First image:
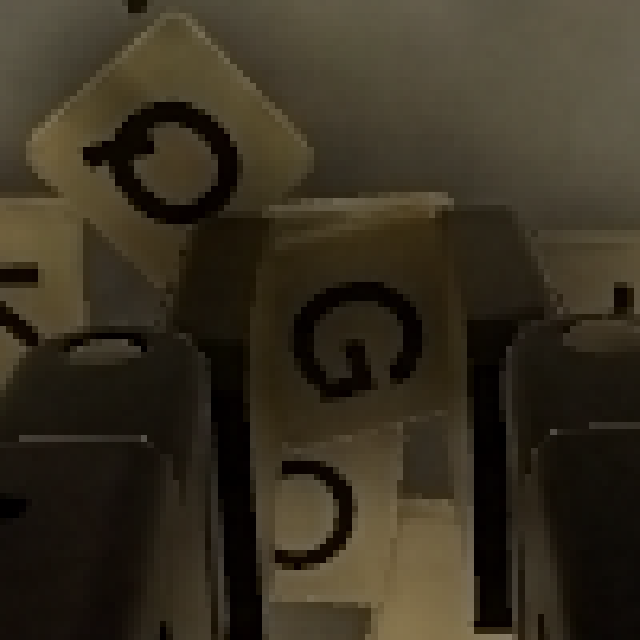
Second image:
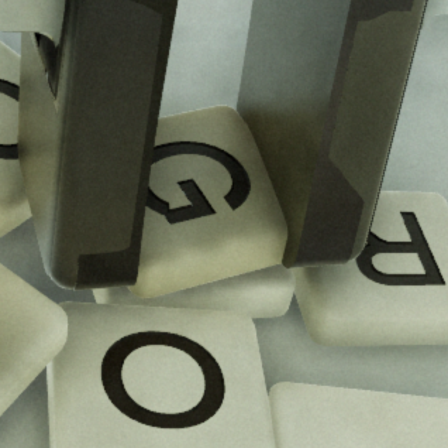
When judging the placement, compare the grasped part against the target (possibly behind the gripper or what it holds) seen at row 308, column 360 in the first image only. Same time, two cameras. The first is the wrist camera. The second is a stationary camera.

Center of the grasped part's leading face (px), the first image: [357, 317]
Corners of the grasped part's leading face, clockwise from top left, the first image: [229, 247], [433, 195], [483, 385], [285, 434]
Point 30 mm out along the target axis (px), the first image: [391, 440]
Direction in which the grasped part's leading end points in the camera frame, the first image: [0.01, -0.27, 0.96]
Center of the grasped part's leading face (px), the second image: [183, 214]
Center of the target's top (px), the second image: [183, 221]
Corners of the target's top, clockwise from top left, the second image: [67, 159], [248, 157], [303, 285], [109, 294]
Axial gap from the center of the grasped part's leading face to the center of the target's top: 1 mm
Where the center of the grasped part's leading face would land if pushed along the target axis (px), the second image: [180, 224]
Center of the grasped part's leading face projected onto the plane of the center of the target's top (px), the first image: [356, 312]

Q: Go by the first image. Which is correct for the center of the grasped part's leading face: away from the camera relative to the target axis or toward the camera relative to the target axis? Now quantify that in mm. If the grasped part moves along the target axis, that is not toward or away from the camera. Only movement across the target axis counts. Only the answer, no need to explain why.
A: 0 mm

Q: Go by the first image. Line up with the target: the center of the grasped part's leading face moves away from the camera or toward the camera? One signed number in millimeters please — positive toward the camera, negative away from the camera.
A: 0

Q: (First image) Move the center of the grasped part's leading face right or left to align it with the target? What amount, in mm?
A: 0 mm

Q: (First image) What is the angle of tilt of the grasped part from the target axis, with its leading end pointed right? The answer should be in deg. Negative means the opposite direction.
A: 4

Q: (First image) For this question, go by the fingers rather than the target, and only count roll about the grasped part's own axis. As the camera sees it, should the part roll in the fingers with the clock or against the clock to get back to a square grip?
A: with the clock

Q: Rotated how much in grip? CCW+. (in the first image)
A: +13°

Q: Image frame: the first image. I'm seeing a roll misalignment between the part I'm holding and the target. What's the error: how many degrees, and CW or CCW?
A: 12° CCW

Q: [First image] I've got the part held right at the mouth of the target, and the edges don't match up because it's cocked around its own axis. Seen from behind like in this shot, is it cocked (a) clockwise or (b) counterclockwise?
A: b

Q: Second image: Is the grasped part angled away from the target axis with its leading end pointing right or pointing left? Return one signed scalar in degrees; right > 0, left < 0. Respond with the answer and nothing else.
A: 3

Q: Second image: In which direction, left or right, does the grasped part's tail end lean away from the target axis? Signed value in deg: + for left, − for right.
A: 3
